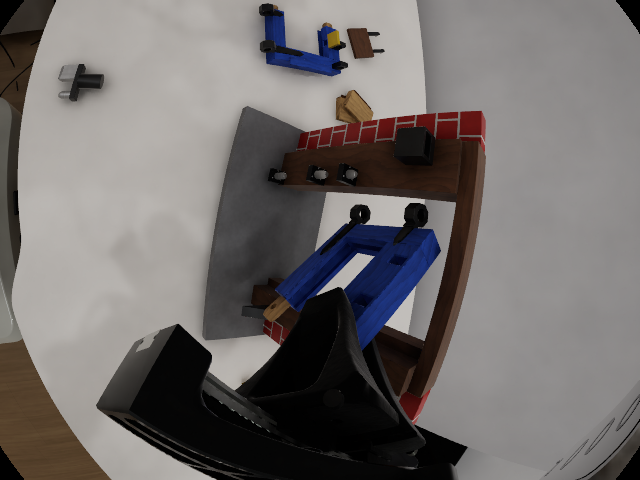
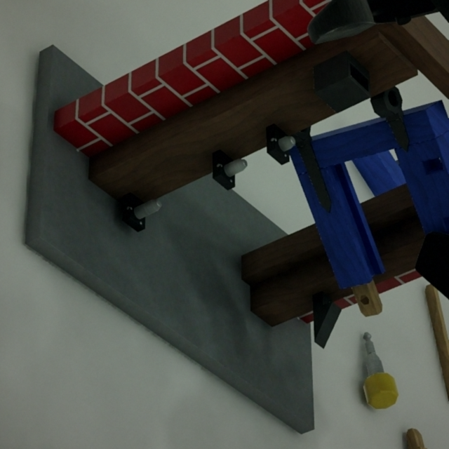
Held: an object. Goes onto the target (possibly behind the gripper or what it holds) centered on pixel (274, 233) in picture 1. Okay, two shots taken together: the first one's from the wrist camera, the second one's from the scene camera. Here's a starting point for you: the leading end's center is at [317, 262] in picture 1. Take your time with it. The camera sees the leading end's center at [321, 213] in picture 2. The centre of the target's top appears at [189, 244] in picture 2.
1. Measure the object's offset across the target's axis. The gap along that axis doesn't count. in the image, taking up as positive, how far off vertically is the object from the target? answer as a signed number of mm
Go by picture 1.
-12.7 mm

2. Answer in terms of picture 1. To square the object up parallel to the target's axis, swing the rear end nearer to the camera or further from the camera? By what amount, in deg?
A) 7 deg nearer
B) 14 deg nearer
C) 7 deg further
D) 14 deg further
D

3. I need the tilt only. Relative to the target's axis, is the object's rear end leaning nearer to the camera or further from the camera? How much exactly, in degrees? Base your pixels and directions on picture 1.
14 deg nearer

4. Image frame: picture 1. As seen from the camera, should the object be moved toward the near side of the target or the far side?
far

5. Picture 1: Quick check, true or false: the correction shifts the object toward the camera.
False
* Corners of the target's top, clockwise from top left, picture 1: [246, 105], [336, 146], [299, 330], [204, 341]
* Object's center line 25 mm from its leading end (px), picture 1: [336, 268]
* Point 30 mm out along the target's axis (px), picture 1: [292, 238]
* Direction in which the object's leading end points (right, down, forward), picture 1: [-0.50, -0.09, 0.86]
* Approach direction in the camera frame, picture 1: [-0.68, -0.17, 0.72]
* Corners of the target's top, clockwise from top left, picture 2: [52, 42], [308, 249], [315, 430], [38, 236]
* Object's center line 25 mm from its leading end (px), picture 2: [362, 203]
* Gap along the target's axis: 73.1 mm
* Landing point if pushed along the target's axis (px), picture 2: [203, 266]
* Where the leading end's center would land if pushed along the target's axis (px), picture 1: [265, 244]
